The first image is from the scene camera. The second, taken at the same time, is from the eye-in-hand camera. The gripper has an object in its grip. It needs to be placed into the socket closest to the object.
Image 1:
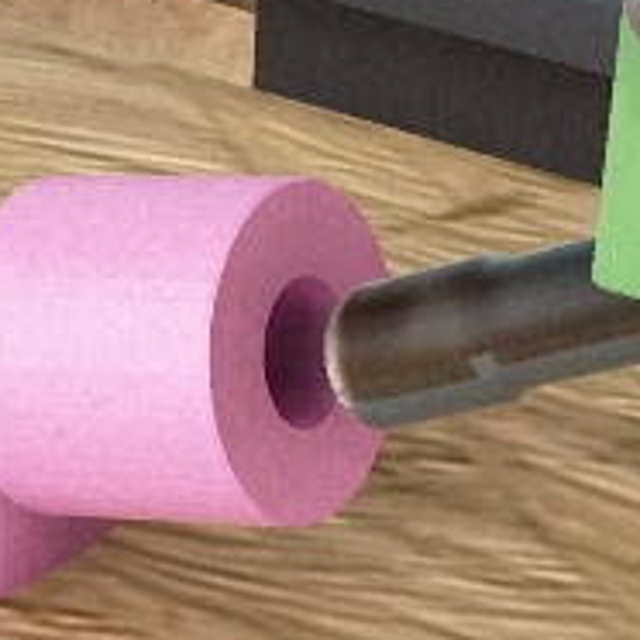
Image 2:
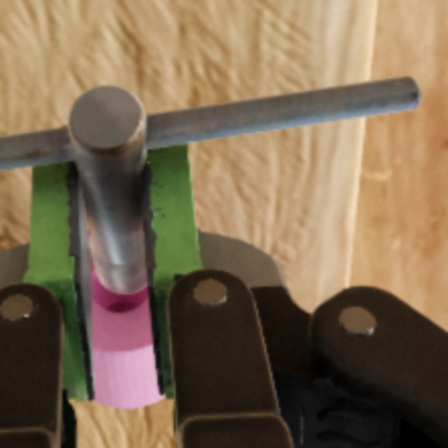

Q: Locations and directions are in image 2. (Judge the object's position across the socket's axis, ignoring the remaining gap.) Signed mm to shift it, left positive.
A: 1.7 mm

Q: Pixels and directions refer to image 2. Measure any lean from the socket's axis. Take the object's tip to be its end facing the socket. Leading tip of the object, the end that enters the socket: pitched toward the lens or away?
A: Away

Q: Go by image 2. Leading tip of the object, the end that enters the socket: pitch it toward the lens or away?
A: Toward the lens

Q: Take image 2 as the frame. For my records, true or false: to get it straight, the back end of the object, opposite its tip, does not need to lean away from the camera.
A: False
